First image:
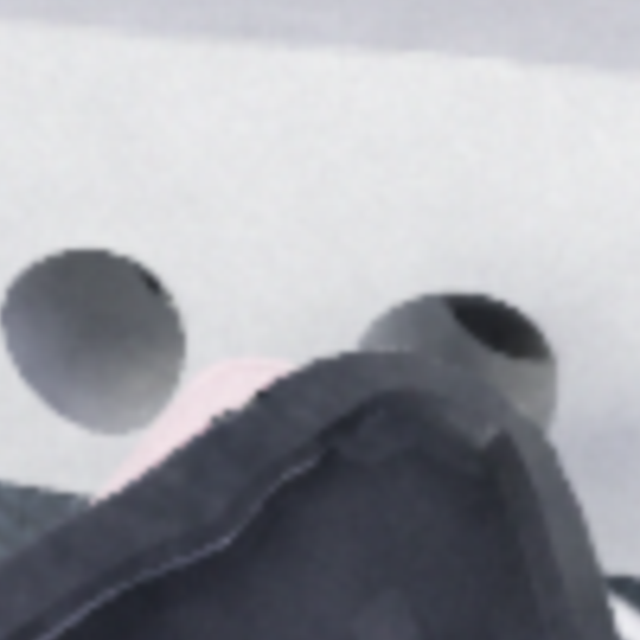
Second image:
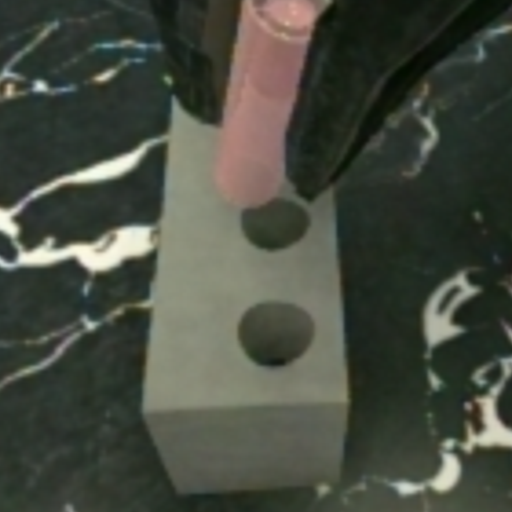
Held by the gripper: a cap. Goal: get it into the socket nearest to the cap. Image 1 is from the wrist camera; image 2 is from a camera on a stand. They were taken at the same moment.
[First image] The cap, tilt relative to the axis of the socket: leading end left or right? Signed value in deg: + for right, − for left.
6

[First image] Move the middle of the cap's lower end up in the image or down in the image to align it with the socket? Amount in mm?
4 mm down

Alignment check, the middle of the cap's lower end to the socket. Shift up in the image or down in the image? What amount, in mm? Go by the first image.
4 mm down

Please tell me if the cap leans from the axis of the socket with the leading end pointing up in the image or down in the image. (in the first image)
Up

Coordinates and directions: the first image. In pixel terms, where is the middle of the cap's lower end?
[275, 435]

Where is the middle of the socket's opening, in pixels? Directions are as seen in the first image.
[456, 388]

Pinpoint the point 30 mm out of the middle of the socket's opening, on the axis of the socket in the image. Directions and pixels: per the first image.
[328, 601]

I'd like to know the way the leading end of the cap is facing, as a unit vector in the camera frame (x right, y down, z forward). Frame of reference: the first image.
[0.40, -0.49, 0.77]

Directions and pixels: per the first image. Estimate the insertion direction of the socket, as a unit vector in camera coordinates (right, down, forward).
[0.31, -0.31, 0.90]

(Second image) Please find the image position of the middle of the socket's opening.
[274, 222]

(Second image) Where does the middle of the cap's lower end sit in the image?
[246, 179]

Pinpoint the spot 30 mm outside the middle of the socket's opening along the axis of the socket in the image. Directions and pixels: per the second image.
[268, 109]

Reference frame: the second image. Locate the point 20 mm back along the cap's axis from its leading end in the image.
[267, 102]

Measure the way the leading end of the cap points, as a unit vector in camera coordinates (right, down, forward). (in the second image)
[-0.34, 0.47, 0.82]

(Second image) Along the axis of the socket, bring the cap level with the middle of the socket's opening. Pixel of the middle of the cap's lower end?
[253, 247]

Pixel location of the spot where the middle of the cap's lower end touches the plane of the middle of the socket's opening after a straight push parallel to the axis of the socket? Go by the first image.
[366, 317]
